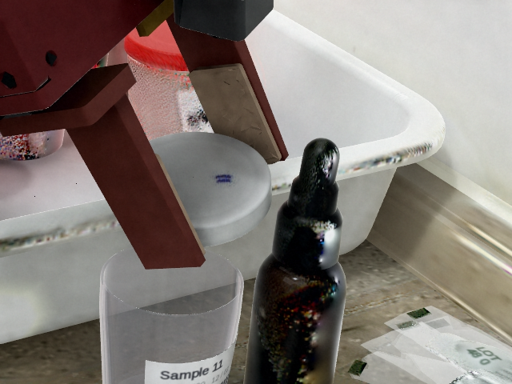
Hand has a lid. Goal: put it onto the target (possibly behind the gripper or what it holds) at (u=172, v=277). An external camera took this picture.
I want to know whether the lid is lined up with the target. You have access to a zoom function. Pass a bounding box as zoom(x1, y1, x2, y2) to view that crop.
zoom(0, 74, 310, 384)
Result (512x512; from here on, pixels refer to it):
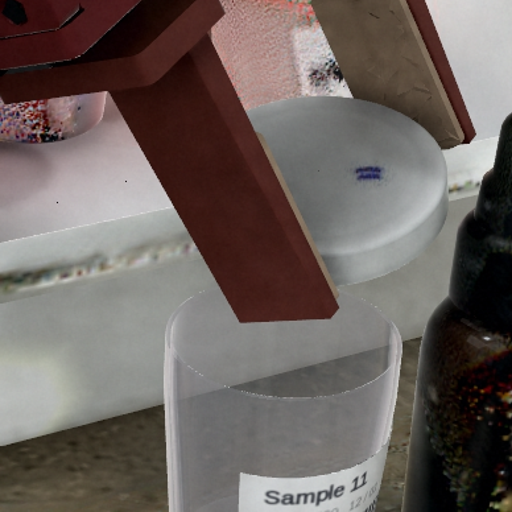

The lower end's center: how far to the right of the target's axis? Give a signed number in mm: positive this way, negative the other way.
4.8

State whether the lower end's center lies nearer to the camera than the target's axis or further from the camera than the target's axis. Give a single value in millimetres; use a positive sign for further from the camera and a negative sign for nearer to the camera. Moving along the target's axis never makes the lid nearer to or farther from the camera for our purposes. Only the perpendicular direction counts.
9.9

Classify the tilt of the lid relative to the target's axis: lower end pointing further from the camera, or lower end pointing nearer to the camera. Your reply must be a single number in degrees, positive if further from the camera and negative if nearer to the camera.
12

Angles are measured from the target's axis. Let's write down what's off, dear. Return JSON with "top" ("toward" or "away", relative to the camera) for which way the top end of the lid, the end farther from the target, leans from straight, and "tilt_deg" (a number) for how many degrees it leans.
{"top": "toward", "tilt_deg": 12}

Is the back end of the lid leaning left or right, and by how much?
Left, 6°

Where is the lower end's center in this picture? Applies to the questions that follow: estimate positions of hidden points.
[318, 203]

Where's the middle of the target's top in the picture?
[284, 335]

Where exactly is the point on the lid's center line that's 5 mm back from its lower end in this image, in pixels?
[318, 185]

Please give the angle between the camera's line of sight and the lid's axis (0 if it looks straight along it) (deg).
51°

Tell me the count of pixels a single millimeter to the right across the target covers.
4.8

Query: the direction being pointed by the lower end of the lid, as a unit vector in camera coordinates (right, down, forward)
[0.00, 0.78, 0.63]

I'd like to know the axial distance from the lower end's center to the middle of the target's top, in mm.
26.7 mm

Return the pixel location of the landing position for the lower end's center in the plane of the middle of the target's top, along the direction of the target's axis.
[309, 314]

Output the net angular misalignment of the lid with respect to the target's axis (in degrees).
13°
